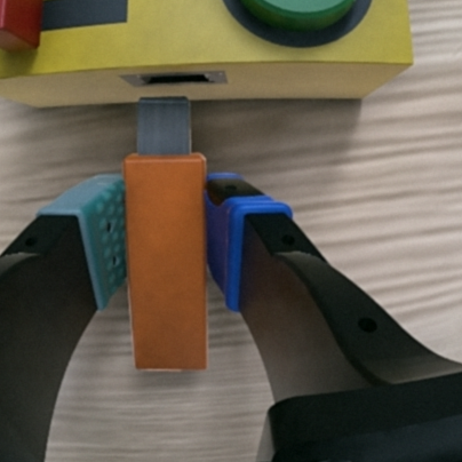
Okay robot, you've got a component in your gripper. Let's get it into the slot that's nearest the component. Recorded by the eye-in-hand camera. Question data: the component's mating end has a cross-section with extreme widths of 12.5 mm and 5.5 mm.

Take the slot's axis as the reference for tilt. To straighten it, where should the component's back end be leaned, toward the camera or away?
It should be leaned toward the camera.
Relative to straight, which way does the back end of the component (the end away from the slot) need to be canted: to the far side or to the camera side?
Camera side
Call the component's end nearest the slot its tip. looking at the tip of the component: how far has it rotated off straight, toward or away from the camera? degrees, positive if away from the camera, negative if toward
-7.3°
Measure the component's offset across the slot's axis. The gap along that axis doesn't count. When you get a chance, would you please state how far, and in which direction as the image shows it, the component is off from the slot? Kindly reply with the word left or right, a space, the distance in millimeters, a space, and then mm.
left 2.8 mm
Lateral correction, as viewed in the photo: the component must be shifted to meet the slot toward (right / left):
Right
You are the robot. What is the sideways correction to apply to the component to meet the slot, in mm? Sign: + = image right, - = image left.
+2.8 mm
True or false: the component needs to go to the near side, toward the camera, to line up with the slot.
True
